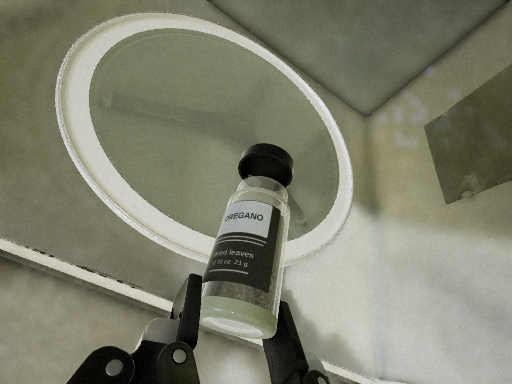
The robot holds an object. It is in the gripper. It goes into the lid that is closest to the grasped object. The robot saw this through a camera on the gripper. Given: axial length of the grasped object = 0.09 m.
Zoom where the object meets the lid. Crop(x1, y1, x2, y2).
crop(90, 70, 400, 380)
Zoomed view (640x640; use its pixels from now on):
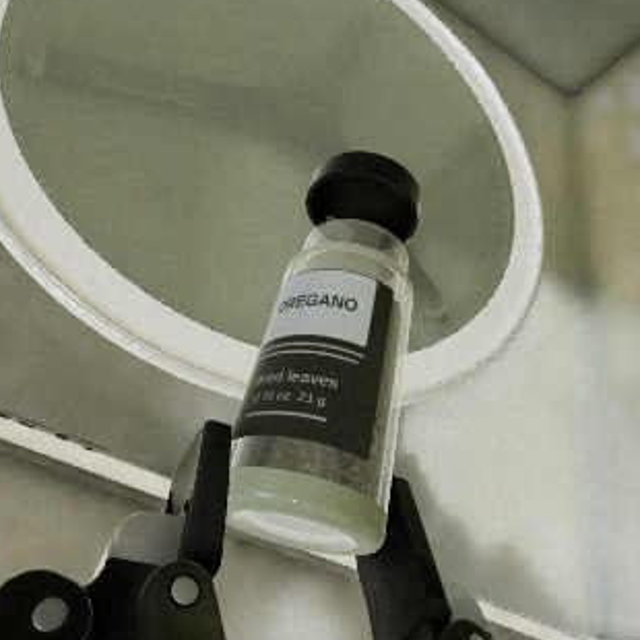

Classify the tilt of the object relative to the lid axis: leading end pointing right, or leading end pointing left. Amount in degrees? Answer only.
1° left

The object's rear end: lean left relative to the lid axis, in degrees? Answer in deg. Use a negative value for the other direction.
-1

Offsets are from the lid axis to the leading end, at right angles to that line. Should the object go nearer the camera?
No

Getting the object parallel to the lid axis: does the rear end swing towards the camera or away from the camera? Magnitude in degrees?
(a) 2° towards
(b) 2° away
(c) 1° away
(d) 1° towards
b

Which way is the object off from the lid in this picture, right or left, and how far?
Right, 2.2 mm

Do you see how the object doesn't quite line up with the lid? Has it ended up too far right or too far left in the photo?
It's ended up too far right.
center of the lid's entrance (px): (360, 214)
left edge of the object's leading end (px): (305, 243)
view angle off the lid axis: 47°
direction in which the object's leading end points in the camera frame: [0.19, -0.74, 0.64]
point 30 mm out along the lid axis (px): (344, 275)
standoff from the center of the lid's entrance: 22.1 mm
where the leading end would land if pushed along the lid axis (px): (367, 212)
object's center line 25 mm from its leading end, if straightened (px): (340, 314)
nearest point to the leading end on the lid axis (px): (349, 258)
